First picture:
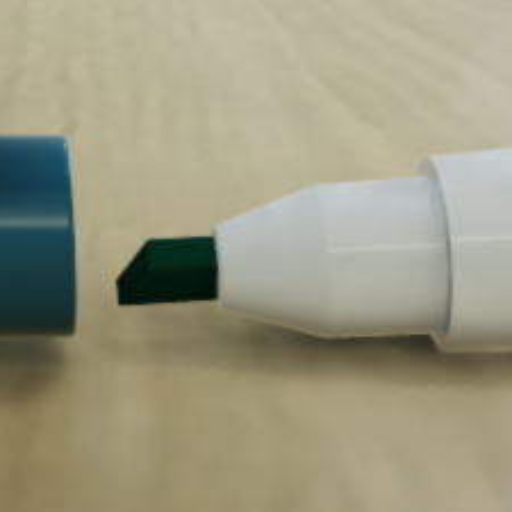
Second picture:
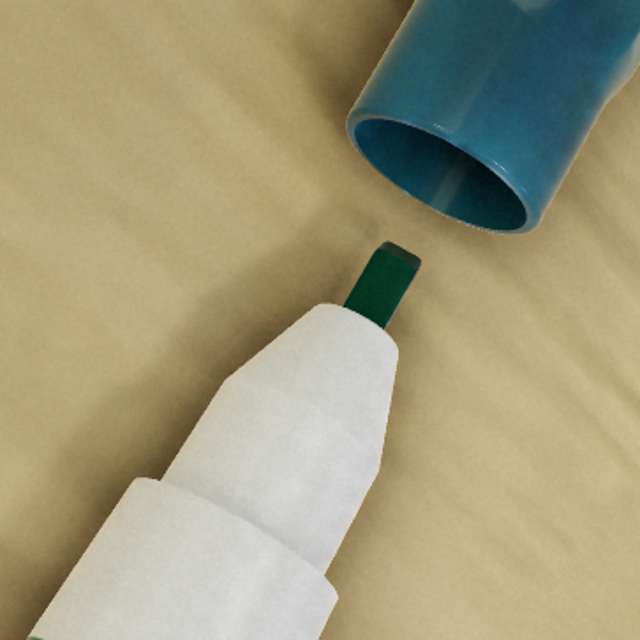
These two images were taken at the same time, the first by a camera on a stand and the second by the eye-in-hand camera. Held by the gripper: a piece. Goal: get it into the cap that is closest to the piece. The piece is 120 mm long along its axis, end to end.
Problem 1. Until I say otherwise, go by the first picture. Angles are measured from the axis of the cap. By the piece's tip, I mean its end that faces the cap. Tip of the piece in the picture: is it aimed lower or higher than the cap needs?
lower

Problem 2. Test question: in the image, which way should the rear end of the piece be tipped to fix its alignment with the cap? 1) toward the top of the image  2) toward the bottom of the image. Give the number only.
2

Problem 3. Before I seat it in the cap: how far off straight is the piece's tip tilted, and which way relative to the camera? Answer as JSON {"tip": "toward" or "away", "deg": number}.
{"tip": "away", "deg": 3}

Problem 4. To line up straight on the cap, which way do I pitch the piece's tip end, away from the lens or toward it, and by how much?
Toward the lens, 3°

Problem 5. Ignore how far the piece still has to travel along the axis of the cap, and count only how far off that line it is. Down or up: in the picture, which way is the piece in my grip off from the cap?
down

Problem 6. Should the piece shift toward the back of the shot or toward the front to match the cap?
Toward the front

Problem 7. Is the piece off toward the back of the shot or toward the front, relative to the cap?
Toward the back
